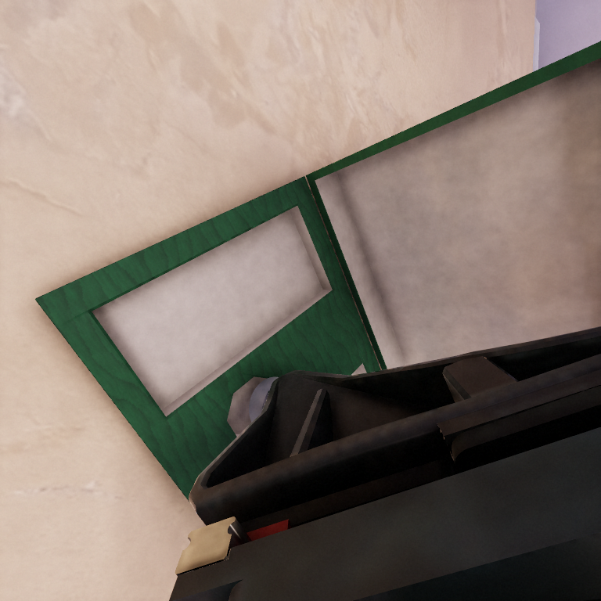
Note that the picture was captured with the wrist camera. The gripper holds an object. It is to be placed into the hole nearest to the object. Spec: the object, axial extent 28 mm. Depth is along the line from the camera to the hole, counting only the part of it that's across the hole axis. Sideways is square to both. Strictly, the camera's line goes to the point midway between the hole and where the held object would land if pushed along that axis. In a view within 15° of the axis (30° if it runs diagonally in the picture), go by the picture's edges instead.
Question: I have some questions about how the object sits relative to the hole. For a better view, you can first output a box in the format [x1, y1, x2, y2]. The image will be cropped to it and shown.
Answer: [180, 340, 310, 470]
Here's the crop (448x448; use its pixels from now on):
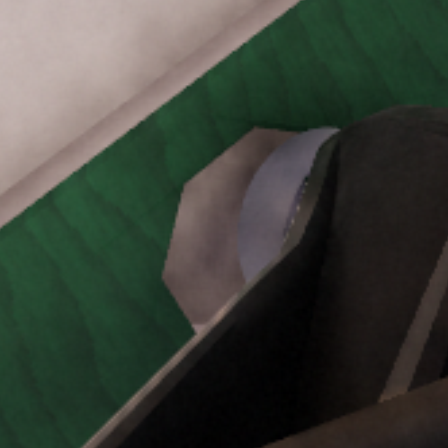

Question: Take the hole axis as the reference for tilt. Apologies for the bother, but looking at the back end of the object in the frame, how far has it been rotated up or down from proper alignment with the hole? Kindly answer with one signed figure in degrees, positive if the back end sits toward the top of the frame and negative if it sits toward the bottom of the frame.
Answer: +7°

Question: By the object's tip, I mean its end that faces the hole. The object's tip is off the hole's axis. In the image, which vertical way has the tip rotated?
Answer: Down

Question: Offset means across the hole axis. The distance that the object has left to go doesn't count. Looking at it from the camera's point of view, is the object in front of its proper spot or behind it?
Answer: behind

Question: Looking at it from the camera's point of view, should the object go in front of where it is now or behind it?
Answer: front
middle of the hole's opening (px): [271, 239]
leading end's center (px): [315, 222]
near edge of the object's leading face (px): [245, 183]
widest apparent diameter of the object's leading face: 198 px
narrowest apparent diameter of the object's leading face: 152 px
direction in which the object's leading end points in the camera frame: [-0.64, 0.08, 0.77]
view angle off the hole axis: 35°
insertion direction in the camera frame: [-0.60, -0.03, 0.80]
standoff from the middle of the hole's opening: 2.2 mm
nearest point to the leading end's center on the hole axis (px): [279, 244]
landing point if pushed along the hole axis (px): [307, 218]
